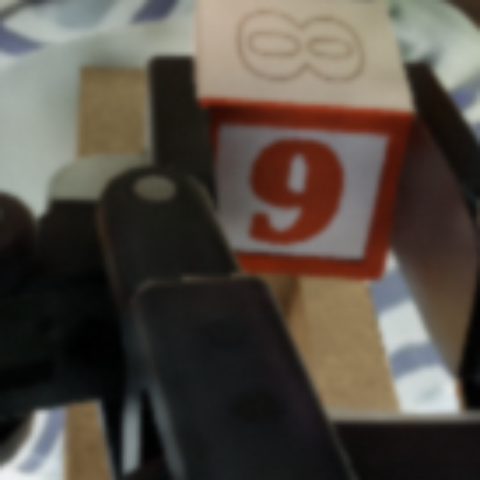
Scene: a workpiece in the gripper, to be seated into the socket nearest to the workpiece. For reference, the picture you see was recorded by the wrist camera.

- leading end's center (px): (274, 205)
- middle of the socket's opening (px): (220, 337)
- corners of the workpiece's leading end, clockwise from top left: (180, 138), (356, 150), (383, 282), (180, 267)
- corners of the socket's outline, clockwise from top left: (127, 265), (298, 272), (326, 420), (130, 412)
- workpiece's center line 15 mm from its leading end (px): (286, 126)
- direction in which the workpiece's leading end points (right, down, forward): [-0.04, 0.86, 0.51]
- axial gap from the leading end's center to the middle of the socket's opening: 28 mm
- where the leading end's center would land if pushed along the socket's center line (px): (252, 333)

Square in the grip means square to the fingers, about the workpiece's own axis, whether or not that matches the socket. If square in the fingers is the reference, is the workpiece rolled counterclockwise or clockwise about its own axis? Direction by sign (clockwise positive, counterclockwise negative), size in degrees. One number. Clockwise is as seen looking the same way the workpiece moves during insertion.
3

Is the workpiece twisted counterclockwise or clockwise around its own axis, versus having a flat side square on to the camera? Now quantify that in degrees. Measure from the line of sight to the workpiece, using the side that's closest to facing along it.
counterclockwise, 10°

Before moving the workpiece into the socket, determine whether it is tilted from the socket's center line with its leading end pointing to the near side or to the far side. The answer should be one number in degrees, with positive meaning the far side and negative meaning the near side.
0

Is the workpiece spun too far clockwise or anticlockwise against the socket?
clockwise

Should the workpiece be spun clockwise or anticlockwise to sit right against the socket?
anticlockwise

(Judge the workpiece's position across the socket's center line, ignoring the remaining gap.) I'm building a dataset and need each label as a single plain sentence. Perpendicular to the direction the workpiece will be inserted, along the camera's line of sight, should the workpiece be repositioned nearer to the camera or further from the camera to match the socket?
It should be repositioned nearer to the camera.

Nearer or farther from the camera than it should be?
farther

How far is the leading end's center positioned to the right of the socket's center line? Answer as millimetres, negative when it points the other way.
5

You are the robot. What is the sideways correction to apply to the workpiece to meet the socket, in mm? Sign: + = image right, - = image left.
-5 mm
